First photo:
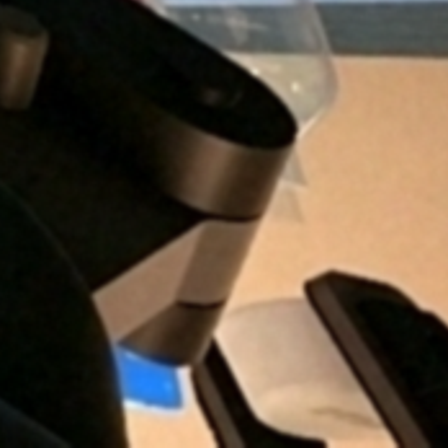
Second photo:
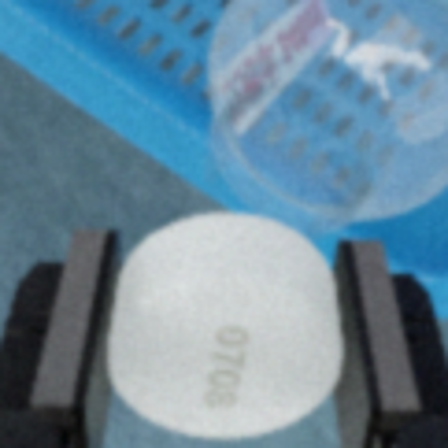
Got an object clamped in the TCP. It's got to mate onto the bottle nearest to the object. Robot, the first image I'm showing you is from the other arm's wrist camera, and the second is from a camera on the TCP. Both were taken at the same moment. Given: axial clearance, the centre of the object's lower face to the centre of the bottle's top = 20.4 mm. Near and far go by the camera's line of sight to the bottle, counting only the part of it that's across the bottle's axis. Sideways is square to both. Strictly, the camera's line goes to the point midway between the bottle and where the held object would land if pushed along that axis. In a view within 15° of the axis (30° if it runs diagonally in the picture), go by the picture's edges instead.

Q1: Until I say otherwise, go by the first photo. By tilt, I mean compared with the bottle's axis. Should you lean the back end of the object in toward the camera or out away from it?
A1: away
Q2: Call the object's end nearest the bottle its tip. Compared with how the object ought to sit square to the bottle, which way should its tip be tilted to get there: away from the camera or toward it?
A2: Toward it
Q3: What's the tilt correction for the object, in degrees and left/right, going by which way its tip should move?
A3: 17.4° right
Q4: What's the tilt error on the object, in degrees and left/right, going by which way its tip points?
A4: 17.4° left
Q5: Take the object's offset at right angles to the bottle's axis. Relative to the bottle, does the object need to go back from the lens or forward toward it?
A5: Forward toward the lens, 7.5 mm.
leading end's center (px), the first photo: (297, 323)
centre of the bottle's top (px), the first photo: (227, 211)
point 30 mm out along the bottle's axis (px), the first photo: (268, 366)
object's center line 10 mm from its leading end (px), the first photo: (329, 379)
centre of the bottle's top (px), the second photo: (277, 178)
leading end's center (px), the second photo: (227, 293)
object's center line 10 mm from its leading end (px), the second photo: (226, 337)
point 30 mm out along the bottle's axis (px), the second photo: (202, 280)
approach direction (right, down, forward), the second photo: [0.35, -0.53, 0.78]
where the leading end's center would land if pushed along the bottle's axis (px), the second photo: (274, 225)
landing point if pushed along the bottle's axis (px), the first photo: (267, 220)
